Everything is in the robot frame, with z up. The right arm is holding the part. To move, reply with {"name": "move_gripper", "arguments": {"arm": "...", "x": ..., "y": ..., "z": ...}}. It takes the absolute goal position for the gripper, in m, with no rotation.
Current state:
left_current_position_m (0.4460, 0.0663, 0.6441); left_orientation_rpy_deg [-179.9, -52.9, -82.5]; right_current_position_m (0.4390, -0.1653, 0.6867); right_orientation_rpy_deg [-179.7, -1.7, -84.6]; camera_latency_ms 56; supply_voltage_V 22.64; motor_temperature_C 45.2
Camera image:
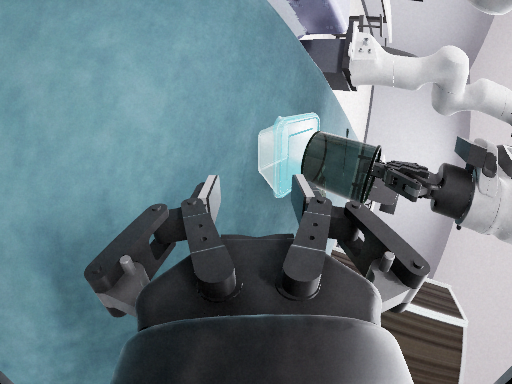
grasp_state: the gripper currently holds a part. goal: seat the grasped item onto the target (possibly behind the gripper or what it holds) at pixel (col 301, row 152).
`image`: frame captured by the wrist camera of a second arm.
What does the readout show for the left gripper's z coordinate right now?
0.6441
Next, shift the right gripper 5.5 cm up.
{"name": "move_gripper", "arguments": {"arm": "right", "x": 0.4390, "y": -0.1653, "z": 0.7417}}
